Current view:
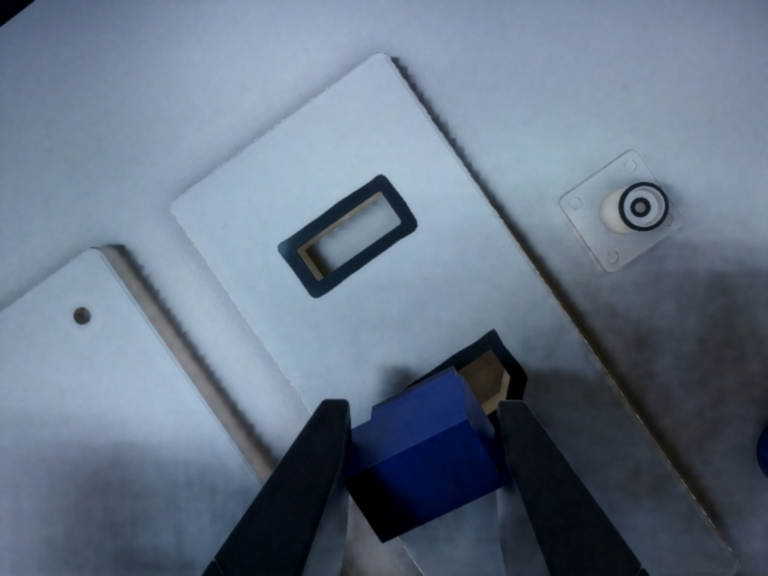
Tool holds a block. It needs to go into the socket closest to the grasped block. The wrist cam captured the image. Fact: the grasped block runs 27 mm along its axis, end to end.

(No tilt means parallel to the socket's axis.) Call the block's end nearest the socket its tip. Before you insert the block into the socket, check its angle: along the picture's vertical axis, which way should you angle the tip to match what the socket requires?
Down
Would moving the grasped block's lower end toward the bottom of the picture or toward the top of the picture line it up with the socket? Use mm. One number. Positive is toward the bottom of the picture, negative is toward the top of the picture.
0
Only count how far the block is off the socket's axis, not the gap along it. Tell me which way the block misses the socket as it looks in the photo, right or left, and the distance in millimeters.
Left, 8 millimeters
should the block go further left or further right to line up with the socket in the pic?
further right
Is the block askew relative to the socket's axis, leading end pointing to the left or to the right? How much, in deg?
1° left
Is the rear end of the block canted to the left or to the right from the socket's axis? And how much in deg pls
1° right
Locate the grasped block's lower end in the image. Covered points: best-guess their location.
(422, 404)
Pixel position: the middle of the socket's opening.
(464, 398)
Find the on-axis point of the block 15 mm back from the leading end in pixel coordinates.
(423, 444)
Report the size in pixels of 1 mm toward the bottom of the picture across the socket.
5.3
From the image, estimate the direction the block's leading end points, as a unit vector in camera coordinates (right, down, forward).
[0.05, -0.28, 0.96]
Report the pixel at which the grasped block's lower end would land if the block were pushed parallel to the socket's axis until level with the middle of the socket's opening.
(423, 399)
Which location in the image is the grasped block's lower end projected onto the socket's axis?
(466, 403)
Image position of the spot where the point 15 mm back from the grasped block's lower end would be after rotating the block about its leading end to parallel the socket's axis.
(421, 422)
